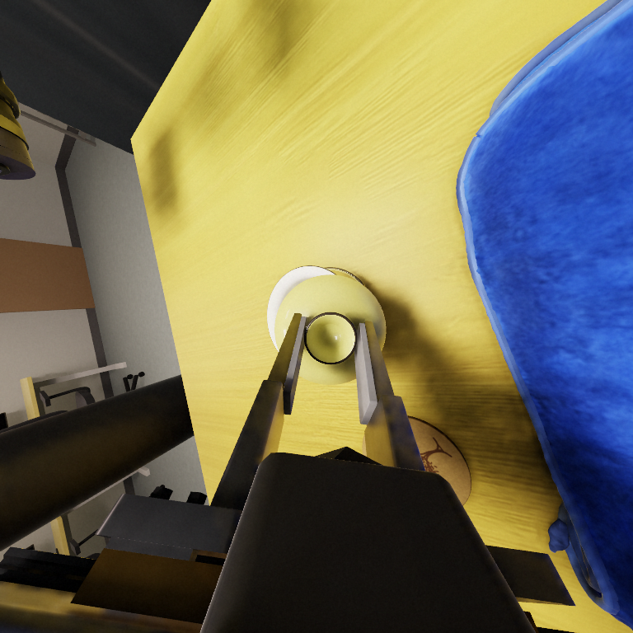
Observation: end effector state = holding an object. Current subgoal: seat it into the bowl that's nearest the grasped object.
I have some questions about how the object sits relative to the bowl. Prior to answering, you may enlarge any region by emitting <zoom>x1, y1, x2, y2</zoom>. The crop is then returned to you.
<zoom>190, 250, 520, 580</zoom>
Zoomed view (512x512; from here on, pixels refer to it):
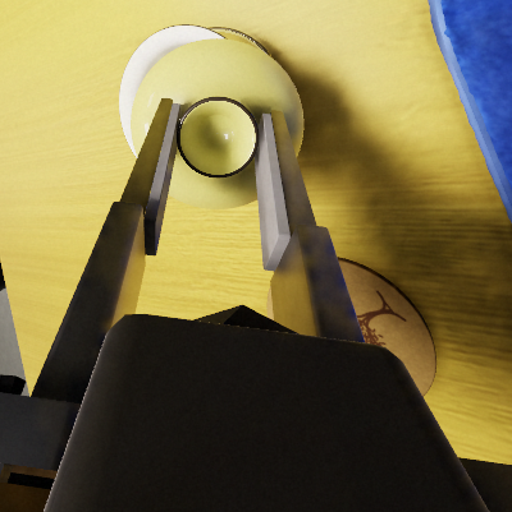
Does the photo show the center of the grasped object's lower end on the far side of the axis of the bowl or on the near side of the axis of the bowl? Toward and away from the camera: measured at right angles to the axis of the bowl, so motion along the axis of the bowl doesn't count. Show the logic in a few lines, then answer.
Leading end at (215, 125), bowl at (181, 110)
Gap along the axis ≈ 18.8 mm
Pushed straight in, it lands at (233, 118)
Its miss has a component of 46.7 px to the near side
Scale that way ≈ 1.69 px/mm
Offset = 46.7 / 1.69 = 27.6 mm
Answer: Near side
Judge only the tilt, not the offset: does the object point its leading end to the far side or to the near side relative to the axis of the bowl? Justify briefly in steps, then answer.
Leading end at (215, 125)
30 mm back along its center line: (217, 136)
If it were straight, that would be at (178, 139)
The difference has a component of 32.7 px to the near side
At about 2.4 px/mm, that's 32.7 / 2.4 = 13.6 mm
Its tail end leans asin(13.6 / 30) = 27° that way, so its leading end points to the far side
Answer: Far side
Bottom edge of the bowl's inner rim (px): (204, 188)
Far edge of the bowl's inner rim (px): (125, 128)
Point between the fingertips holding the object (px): (218, 125)
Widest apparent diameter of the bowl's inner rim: 161 px
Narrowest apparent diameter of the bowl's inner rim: 135 px
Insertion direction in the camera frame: [0.50, -0.11, 0.86]
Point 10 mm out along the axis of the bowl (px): (171, 113)
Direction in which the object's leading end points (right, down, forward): [0.05, -0.07, 1.00]
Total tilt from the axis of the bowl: 28°
